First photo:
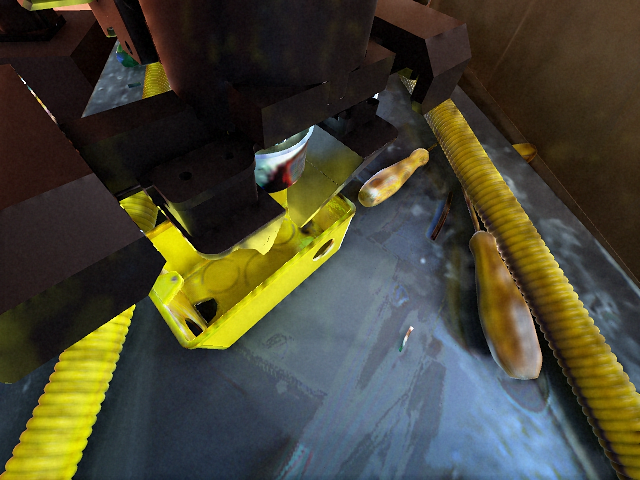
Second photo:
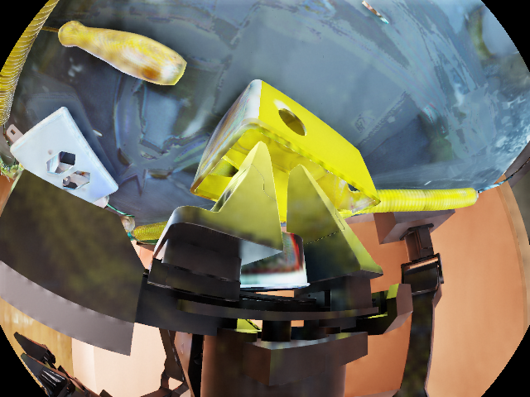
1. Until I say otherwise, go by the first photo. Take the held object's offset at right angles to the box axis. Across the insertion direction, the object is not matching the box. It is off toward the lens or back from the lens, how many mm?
Back from the lens, 11 mm.
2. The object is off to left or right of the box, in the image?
Right
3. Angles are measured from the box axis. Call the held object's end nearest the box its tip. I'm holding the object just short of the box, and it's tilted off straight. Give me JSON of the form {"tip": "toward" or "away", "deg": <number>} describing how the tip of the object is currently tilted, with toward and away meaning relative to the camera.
{"tip": "away", "deg": 3}
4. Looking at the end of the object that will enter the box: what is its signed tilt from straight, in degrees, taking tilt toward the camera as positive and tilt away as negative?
-3°
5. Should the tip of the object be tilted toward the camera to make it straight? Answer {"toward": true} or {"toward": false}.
{"toward": true}
